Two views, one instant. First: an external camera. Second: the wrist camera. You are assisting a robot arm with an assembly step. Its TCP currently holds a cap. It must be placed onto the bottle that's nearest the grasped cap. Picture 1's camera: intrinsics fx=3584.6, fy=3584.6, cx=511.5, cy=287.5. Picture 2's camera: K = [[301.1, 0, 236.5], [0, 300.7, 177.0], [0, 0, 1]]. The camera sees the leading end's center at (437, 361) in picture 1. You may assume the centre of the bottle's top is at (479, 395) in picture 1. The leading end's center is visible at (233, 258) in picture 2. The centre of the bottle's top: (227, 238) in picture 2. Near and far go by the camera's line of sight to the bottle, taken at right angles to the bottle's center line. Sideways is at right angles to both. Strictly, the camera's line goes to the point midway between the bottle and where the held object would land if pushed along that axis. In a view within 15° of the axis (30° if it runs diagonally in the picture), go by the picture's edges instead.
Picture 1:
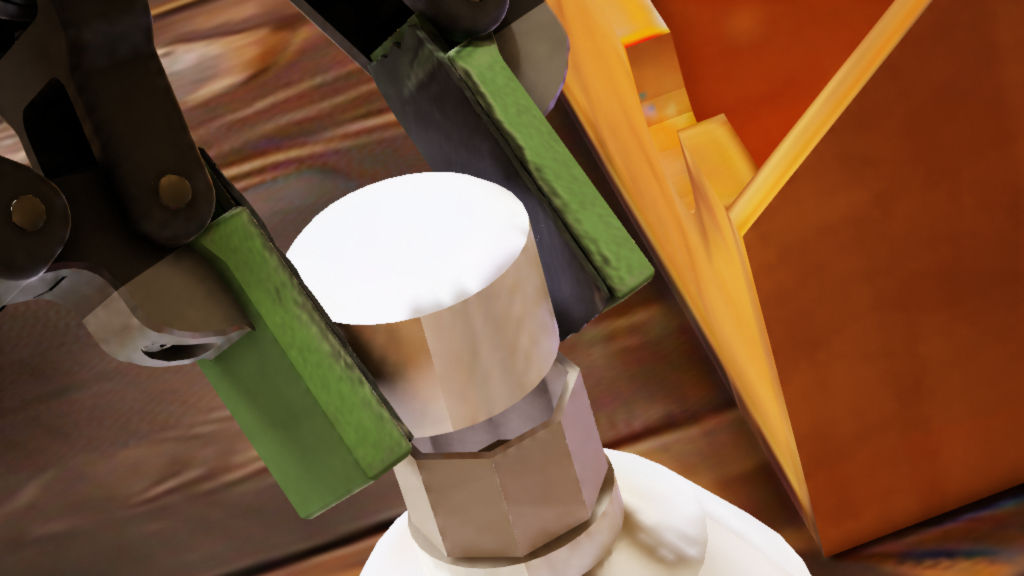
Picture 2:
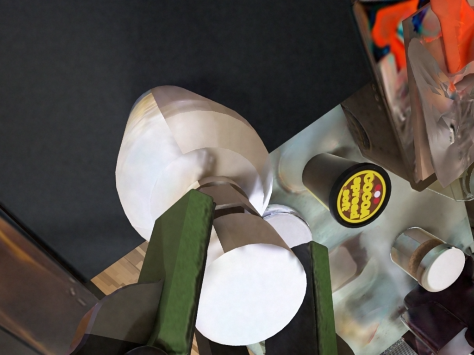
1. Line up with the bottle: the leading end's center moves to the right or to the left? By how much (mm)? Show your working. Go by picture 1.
Leading end at (437, 361), bottle at (479, 395)
Gap along the axis ≈ 6.2 mm
Pushed straight on, it lands at (449, 397)
Its miss has a component of 29.1 px to the left
Scale that way ≈ 7.53 px/mm
Offset = 29.1 / 7.53 = 3.9 mm
=> 3.9 mm right
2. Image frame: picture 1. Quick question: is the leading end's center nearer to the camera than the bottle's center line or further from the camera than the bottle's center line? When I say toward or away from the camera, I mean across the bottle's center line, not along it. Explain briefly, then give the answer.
Picture 1: leading end at (437, 361), bottle at (479, 395)
Picture 2: leading end at (233, 258), bottle at (227, 238)
Let g be the gap along the axis, d the offset away from picture 1's camera, and s the offset to the right in picture 1
s ≈ -3.9 mm
In picture 1 it looks 5.9 mm out along the axis: 0.81 g + 0.59 d = 5.9
In picture 2 it looks -1.3 mm across the axis (right is positive): -1.0 d - 0.09 s = -1.3
Solving: g = 6.1 mm, d = 1.7 mm
=> Further
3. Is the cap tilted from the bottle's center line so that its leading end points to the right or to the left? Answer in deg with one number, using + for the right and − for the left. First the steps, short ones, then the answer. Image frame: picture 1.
Leading end at (437, 361)
20 mm back along its center line: (401, 238)
If it were straight, that would be at (398, 241)
The difference has a component of 4.1 px to the right
At about 7.76 px/mm, that's 4.1 / 7.76 = 0.5 mm
Its tail end leans asin(0.5 / 20) = 1° that way, so its leading end points to the left
=> -1
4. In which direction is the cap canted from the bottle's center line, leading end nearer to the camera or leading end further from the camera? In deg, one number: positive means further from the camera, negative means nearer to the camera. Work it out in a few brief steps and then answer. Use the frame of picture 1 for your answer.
Leading end at (437, 361)
20 mm back along its center line: (401, 238)
If it were straight, that would be at (398, 241)
The difference has a component of 2.1 px further from the camera
At about 4.28 px/mm, that's 2.1 / 4.28 = 0.5 mm
Its tail end leans asin(0.5 / 20) = 1° that way, so its leading end points nearer to the camera
=> -1
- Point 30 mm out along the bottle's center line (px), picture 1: (421, 215)
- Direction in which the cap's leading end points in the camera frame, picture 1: [0.22, 0.81, 0.55]
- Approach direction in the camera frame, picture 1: [0.24, 0.79, 0.57]
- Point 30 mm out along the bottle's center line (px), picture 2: (259, 298)
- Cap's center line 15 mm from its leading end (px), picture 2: (247, 288)
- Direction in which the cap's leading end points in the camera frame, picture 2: [-0.26, -0.32, 0.91]
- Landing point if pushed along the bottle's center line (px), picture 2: (228, 248)
